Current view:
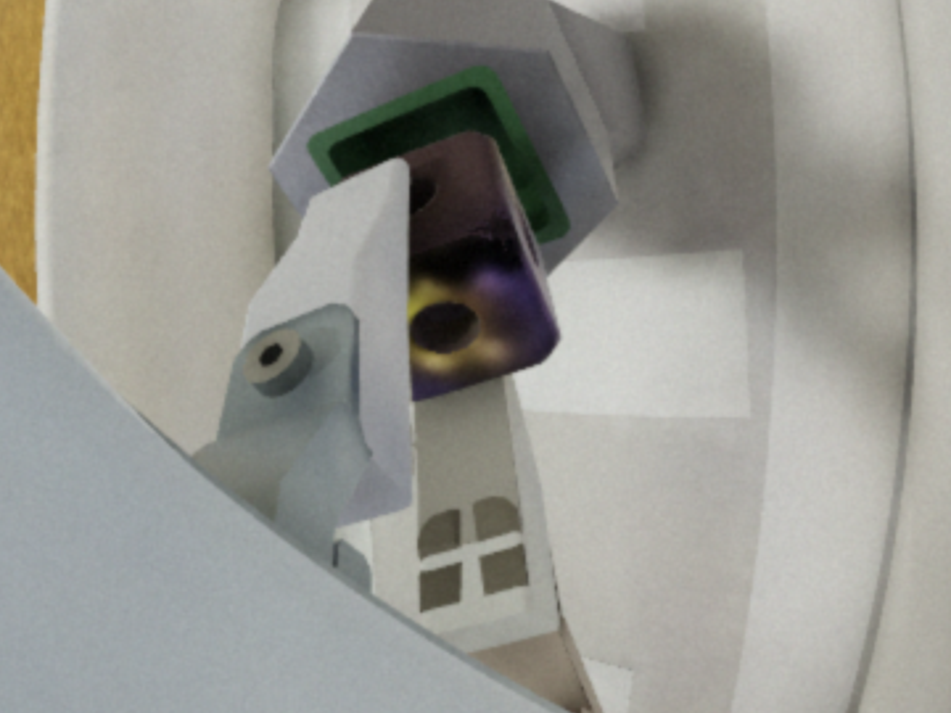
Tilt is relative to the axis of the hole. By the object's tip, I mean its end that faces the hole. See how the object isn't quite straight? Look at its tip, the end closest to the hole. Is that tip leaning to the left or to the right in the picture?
Left
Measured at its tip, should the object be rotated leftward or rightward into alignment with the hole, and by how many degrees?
Rightward, 9°
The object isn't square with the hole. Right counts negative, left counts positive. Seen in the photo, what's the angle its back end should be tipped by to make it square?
9°
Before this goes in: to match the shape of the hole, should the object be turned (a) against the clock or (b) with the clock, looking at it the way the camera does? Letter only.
a
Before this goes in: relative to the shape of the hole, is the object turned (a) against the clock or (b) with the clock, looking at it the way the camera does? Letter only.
b
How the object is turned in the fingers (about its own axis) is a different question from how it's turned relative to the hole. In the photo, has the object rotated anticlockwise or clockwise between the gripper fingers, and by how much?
It has rotated 5° clockwise between the fingers.
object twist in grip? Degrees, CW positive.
+5°
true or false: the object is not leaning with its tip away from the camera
false
